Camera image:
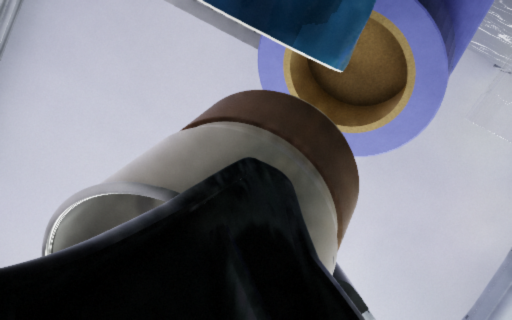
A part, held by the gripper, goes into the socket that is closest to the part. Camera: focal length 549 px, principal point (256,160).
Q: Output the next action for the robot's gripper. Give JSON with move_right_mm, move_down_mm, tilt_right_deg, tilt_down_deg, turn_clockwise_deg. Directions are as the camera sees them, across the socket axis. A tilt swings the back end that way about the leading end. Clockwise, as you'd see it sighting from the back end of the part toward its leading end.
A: {"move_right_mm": -4.7, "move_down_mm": 9.3, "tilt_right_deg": 0, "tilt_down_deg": 2, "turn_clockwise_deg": 0}
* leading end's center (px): (276,167)
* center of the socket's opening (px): (346,72)
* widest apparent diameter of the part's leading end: 165 px
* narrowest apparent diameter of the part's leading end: 135 px
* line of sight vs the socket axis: 24 deg
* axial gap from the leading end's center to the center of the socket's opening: 132.5 mm
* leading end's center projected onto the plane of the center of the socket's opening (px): (355,58)
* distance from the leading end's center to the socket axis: 10.4 mm
